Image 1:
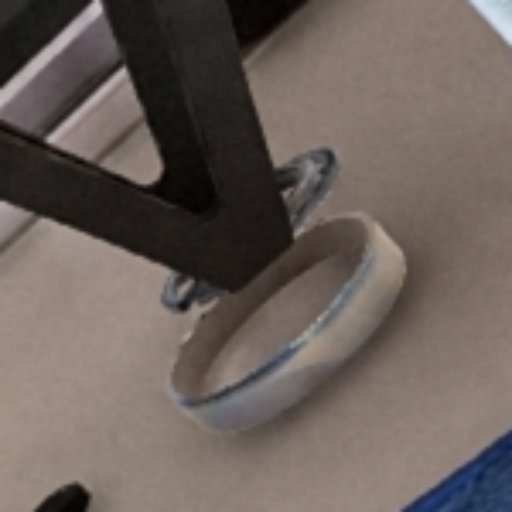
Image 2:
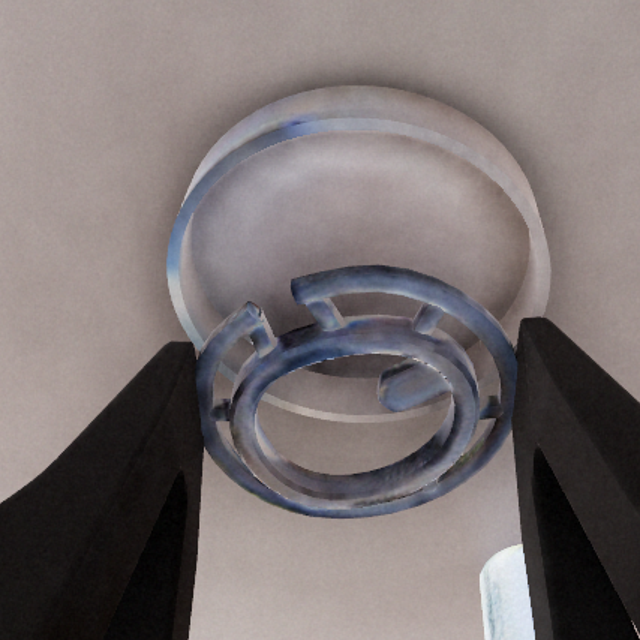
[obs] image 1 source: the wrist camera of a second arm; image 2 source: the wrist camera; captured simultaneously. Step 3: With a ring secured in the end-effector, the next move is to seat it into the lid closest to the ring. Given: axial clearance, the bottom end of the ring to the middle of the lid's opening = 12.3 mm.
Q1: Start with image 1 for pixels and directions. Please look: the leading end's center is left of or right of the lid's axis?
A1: right
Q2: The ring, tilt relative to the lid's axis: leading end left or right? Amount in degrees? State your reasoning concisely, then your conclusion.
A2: Leading end at (253, 237)
10 mm back along its center line: (216, 201)
If it were straight, that would be at (218, 200)
The difference has a component of 1.2 px left
At about 5.81 px/mm, that's 1.2 / 5.81 = 0.2 mm
Its back end leans asin(0.2 / 10) = 1° that way, so its leading end points right
Final answer: 1 degree right
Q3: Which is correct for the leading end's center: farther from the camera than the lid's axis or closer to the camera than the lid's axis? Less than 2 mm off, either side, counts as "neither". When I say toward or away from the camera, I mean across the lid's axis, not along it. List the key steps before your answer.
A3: Image 1: leading end at (253, 237), lid at (267, 307)
Image 2: leading end at (350, 397), lid at (357, 287)
Let g be the gap along the axis, d the offset away from image 1's camera, and s the offset to the right in image 1
s ≈ 6.9 mm
In image 1 it looks 11.3 mm out along the axis: 0.94 g + 0.35 d = 11.3
In image 2 it looks -0.1 mm across the axis (right is positive): 1.0 d + 0.05 s = -0.1
Solving: g = 12.2 mm, d = -0.4 mm
Final answer: neither
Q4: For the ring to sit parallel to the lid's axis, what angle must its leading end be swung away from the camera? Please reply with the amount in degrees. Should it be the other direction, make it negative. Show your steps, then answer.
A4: Leading end at (253, 237)
10 mm back along its center line: (216, 201)
If it were straight, that would be at (218, 200)
The difference has a component of 0.9 px farther from the camera
At about 1.67 px/mm, that's 0.9 / 1.67 = 0.5 mm
Its back end leans asin(0.5 / 10) = 3° that way, so its leading end points closer to the camera
Final answer: +3
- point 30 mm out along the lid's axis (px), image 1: (160, 199)
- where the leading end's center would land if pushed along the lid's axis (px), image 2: (354, 330)
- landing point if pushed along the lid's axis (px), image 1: (297, 281)
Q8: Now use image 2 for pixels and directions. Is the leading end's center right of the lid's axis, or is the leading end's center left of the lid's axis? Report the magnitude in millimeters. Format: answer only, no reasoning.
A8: 0.1 mm left
